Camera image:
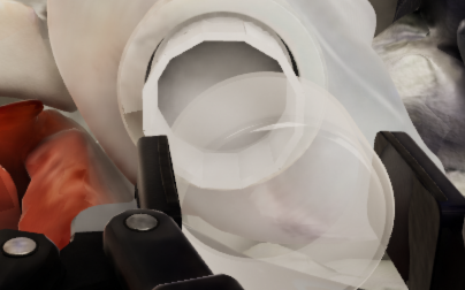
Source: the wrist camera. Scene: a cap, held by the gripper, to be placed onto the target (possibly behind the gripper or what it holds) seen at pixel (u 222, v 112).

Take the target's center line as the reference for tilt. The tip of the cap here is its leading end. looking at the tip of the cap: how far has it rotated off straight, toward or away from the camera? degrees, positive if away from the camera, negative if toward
-6°

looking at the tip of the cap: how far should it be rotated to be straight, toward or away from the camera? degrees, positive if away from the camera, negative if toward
+6°

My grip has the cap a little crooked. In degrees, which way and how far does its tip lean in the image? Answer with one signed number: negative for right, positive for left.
6°

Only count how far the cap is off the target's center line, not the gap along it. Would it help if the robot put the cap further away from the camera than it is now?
No

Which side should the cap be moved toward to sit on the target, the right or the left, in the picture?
left
